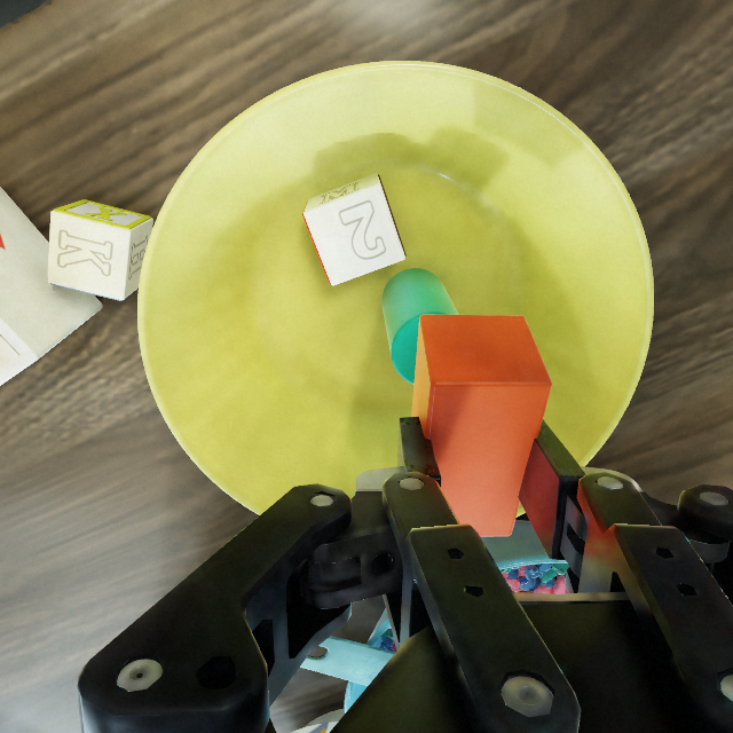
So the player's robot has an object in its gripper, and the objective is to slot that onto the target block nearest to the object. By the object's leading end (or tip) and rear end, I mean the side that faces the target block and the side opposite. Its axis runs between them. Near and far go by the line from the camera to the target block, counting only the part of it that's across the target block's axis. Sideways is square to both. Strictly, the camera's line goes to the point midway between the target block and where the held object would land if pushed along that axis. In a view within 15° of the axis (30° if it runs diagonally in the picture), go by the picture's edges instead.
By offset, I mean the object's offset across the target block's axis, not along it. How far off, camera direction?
3.3 mm too far from the camera.
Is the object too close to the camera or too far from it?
Too far
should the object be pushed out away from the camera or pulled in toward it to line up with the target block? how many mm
pulled in toward the camera, 3.3 mm
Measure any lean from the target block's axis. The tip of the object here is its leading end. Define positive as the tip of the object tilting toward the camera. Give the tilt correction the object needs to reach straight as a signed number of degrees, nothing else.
-14.0
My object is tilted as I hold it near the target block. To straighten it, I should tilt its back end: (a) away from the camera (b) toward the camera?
b
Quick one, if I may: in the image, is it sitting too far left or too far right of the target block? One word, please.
right
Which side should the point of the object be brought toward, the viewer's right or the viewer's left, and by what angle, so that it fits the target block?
The viewer's left, 6.0°
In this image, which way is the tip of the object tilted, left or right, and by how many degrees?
Right, 6.0 degrees
